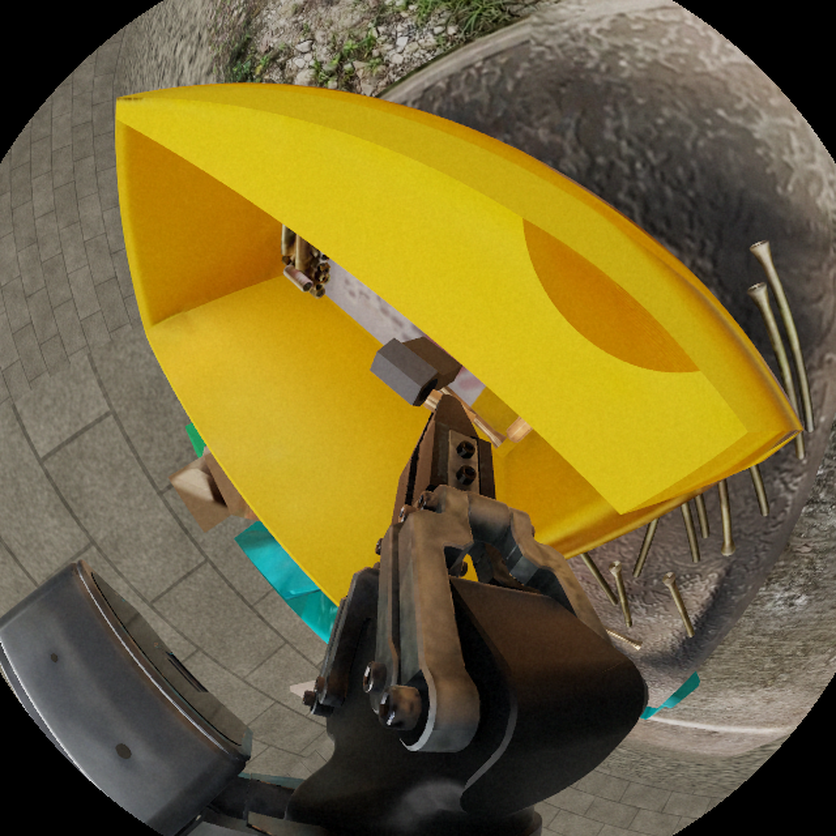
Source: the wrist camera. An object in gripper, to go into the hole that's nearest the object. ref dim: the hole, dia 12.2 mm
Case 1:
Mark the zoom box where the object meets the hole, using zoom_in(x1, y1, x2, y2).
zoom_in(350, 320, 490, 460)
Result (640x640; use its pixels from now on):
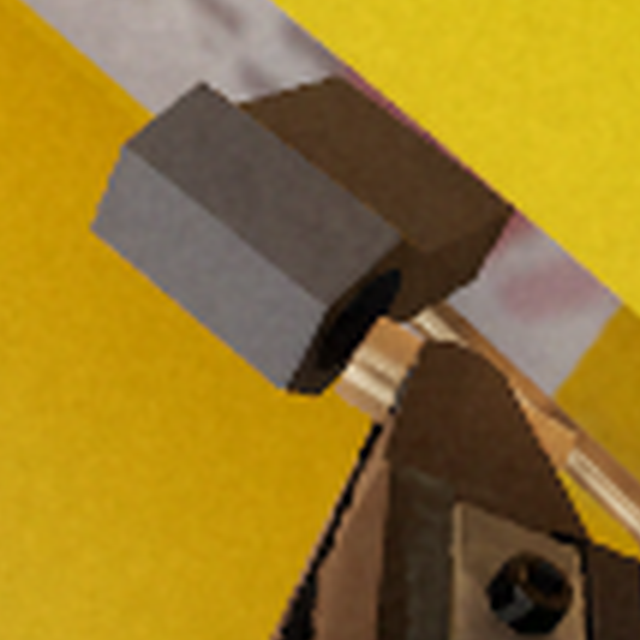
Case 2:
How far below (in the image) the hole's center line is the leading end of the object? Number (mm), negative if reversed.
2.4
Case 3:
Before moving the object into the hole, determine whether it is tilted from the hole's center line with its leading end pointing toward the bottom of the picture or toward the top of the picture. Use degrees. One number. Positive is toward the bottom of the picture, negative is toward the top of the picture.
8
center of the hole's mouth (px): (358, 321)
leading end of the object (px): (358, 354)
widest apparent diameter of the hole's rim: 131 px
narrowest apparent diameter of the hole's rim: 37 px
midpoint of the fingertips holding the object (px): (437, 372)
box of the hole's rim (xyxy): [313, 268, 402, 372]
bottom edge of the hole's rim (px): (316, 372)
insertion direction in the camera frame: [-0.74, -0.63, 0.25]
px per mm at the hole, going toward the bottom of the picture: 10.7
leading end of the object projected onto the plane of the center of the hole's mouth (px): (334, 334)
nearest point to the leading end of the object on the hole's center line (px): (382, 340)
